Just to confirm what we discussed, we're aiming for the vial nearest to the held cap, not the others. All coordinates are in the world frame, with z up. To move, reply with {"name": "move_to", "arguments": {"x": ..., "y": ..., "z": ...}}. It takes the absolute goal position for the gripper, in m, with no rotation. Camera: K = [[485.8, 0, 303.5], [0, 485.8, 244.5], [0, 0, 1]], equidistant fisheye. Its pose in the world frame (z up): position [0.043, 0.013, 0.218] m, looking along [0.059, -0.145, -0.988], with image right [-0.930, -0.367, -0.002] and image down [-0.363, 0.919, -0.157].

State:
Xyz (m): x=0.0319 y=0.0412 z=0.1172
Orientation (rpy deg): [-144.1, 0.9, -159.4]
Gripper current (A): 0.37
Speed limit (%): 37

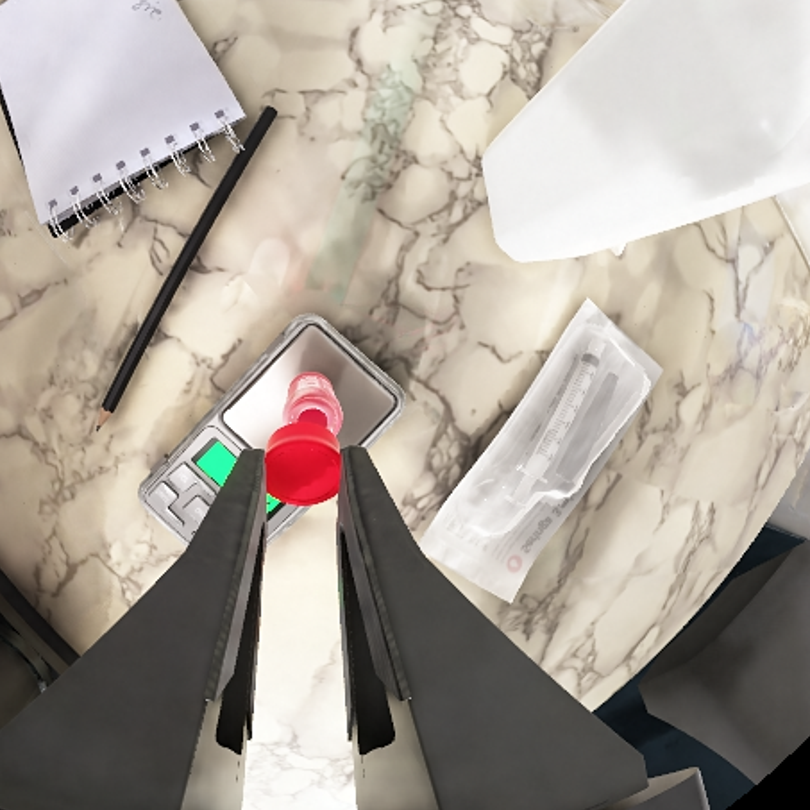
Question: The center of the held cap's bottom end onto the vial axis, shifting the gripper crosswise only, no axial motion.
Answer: {"name": "move_to", "arguments": {"x": 0.0288, "y": 0.0416, "z": 0.1172}}

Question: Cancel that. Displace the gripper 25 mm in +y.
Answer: {"name": "move_to", "arguments": {"x": 0.0319, "y": 0.0662, "z": 0.1172}}

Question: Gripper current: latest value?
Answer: 0.37 A
